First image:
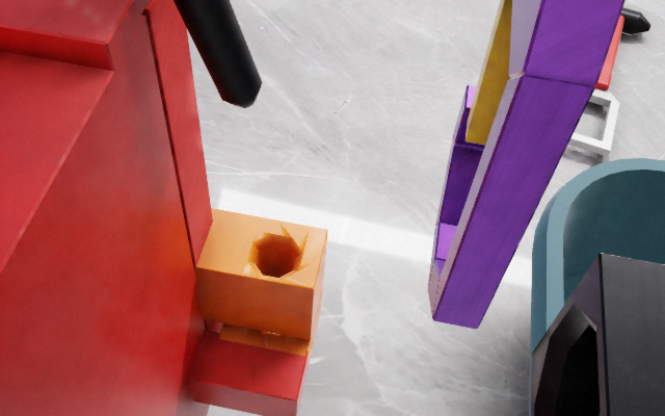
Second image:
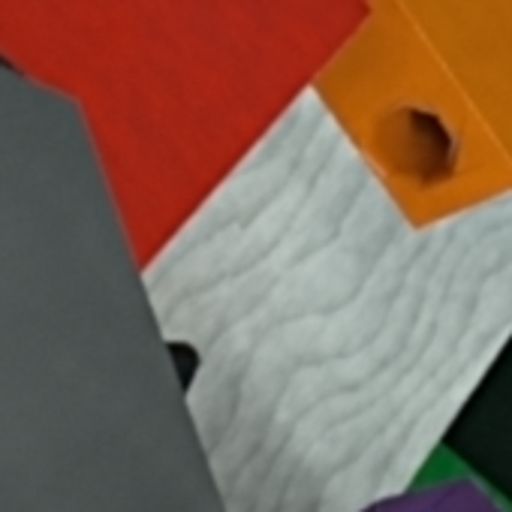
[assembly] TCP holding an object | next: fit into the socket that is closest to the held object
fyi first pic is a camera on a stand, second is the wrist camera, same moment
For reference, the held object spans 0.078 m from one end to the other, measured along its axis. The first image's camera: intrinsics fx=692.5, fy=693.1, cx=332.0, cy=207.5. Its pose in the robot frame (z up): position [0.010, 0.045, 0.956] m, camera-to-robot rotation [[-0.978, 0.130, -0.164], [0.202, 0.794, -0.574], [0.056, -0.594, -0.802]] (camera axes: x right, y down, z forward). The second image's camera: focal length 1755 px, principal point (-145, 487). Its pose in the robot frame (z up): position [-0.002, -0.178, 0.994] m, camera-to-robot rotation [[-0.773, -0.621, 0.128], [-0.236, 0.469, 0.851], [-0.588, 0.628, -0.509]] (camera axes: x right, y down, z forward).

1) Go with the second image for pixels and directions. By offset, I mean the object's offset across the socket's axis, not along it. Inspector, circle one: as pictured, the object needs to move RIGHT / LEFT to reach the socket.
Right

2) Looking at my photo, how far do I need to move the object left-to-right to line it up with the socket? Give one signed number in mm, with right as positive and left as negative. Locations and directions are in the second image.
+4 mm

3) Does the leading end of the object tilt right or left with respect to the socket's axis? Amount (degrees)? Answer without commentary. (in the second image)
14.2° right

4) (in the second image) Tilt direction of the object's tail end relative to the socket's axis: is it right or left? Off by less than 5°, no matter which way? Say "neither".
left

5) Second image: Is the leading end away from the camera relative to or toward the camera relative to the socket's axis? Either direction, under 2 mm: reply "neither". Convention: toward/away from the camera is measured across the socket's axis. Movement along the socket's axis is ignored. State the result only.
neither

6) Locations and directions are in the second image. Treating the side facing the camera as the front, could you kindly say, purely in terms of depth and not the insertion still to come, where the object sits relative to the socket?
In front of it
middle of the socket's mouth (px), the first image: (275, 256)
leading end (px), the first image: (246, 101)
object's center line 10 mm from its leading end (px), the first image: (228, 60)
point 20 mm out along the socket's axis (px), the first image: (274, 202)
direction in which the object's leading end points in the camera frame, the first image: [0.18, 0.50, 0.85]
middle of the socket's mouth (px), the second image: (409, 146)
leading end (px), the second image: (190, 354)
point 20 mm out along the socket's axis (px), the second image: (333, 241)
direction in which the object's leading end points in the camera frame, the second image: [0.77, -0.48, 0.42]
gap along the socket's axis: 47 mm
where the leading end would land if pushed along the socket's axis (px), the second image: (387, 117)
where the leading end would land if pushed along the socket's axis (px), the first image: (255, 253)

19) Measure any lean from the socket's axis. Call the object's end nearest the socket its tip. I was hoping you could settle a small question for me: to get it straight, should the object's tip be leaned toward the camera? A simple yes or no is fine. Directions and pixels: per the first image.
Yes

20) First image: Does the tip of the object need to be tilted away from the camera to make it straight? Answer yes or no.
no
